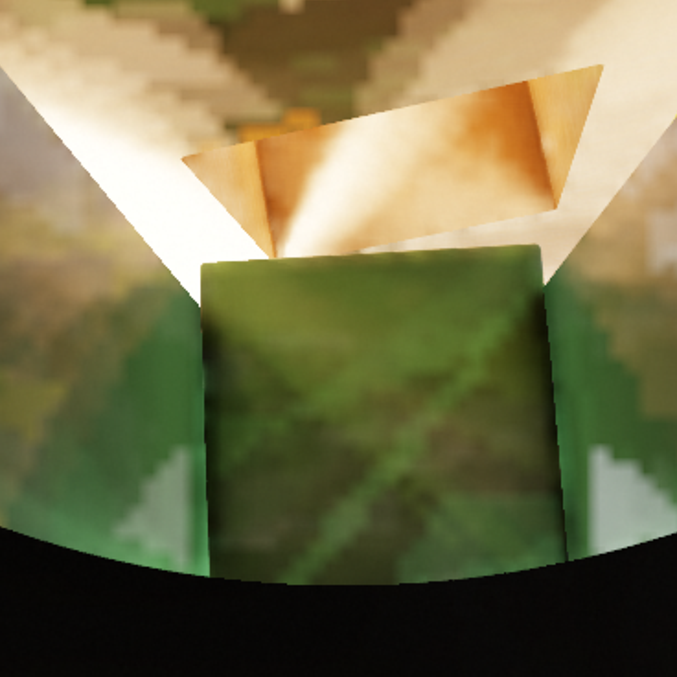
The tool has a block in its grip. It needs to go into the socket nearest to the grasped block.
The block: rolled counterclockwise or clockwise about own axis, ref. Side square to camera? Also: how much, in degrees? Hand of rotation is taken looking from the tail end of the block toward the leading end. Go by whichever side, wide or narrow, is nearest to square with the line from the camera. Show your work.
Across its leading end, its midline runs from [226, 300] to [507, 285]
Square to the camera, that would run from [226, 301] to [507, 284]
So it's rolled about 1° clockwise
So: clockwise, 1°

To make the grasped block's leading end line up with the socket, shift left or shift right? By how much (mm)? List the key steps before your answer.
Leading end at [365, 293], socket at [401, 188]
Gap along the axis ≈ 8.1 mm
Pushed straight in, it lands at [349, 209]
Its miss has a component of 55.5 px left
Scale that way ≈ 11.1 px/mm
Offset = 55.5 / 11.1 = 5.0 mm
So: right, 5.0 mm

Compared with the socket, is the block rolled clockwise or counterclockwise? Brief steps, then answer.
Across its leading end, its midline runs from [226, 300] to [507, 285]
Matched to the socket, that would run from [228, 302] to [508, 283]
So it's rolled about 6° clockwise
So: clockwise

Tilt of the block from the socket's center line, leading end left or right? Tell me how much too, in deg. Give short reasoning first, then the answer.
Leading end at [365, 293]
20 mm back along its center line: [378, 515]
If it were straight, that would be at [406, 513]
The difference has a component of 28.1 px left
At about 11.4 px/mm, that's 28.1 / 11.4 = 2.5 mm
Its tail end leans asin(2.5 / 20) = 7° that way, so its leading end points right
So: right, 7°

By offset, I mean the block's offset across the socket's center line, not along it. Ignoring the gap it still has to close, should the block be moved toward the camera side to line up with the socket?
Yes
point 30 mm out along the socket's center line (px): [468, 527]
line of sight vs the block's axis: 81°
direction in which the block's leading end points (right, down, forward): [-0.04, -0.98, 0.17]
